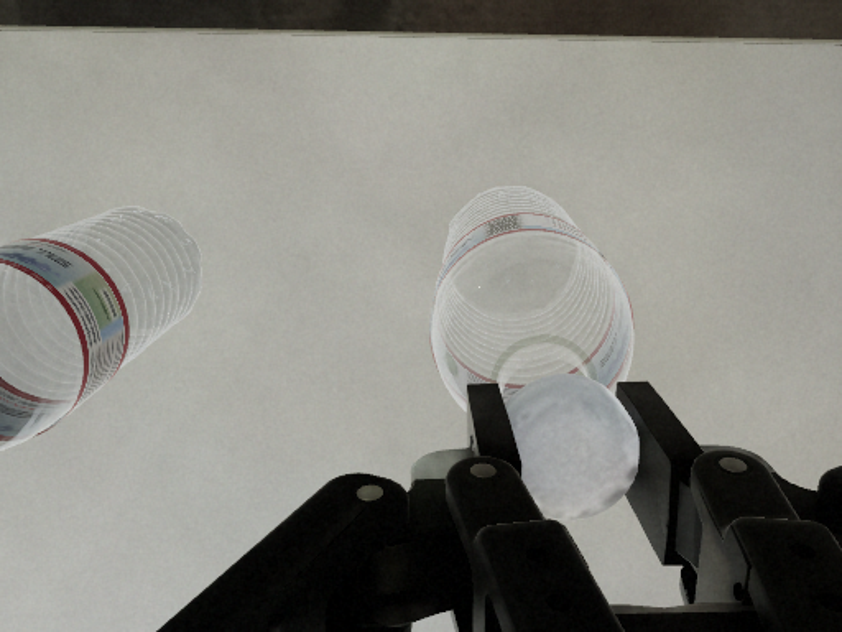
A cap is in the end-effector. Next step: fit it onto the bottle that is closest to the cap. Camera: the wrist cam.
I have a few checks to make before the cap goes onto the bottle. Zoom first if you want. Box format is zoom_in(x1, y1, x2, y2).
zoom_in(480, 270, 710, 500)
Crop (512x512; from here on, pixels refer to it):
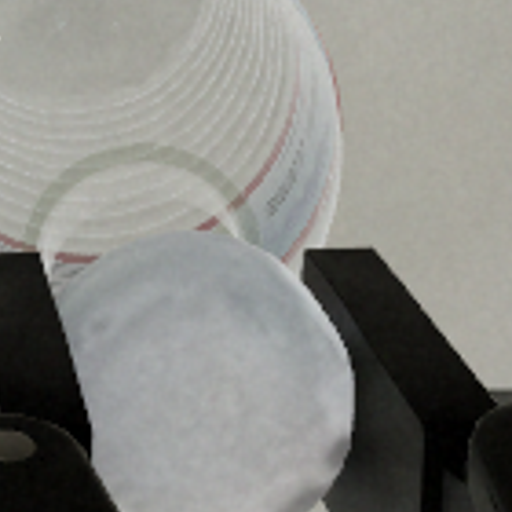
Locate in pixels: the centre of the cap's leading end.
[180, 372]
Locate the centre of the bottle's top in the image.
[149, 293]
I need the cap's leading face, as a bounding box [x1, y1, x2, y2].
[31, 228, 328, 511]
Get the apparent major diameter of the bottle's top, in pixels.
206
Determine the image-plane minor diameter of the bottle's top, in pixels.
188
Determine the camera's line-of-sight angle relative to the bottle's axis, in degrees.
23
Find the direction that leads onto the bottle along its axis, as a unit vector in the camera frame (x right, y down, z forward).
[0.07, -0.27, 0.96]
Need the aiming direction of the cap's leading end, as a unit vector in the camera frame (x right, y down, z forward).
[-0.02, -0.21, 0.98]
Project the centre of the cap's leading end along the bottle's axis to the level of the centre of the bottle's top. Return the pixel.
[154, 271]
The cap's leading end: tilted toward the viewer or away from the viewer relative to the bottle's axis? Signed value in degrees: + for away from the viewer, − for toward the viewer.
2
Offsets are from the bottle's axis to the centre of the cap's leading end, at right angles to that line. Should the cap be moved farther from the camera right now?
Yes
